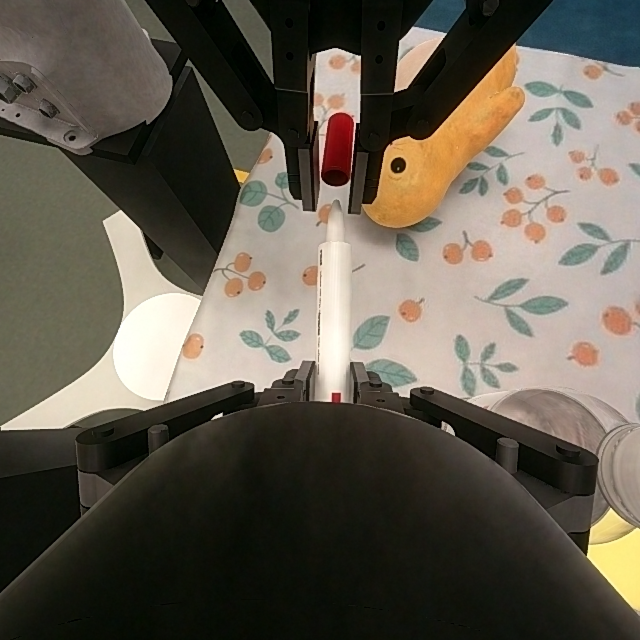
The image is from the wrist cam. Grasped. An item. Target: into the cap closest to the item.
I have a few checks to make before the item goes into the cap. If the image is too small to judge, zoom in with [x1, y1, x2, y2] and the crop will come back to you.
[290, 150, 400, 260]
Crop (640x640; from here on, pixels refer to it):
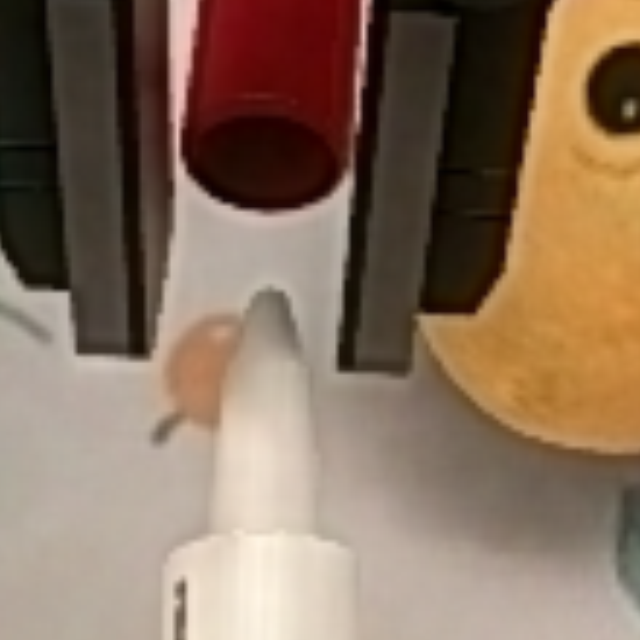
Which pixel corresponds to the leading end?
(269, 294)
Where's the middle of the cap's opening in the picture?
(264, 164)
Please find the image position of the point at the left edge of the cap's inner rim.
(191, 157)
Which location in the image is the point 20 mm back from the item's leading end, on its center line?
(265, 501)
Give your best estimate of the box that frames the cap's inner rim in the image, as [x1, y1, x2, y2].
[192, 114, 337, 211]
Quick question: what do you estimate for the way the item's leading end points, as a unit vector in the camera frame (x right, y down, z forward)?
[0.03, -0.99, 0.14]
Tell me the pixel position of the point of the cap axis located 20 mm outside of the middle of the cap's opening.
(245, 351)
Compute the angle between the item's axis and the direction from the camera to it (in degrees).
63
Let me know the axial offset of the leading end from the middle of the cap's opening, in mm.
13.9
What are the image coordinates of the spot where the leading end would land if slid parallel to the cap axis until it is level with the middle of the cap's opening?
(282, 166)
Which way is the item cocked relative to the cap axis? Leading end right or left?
left
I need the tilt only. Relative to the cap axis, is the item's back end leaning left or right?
right
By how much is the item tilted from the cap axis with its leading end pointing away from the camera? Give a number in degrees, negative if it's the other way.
-7
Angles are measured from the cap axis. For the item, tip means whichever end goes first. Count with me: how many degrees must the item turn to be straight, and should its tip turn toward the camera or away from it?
7 degrees, away from the camera.
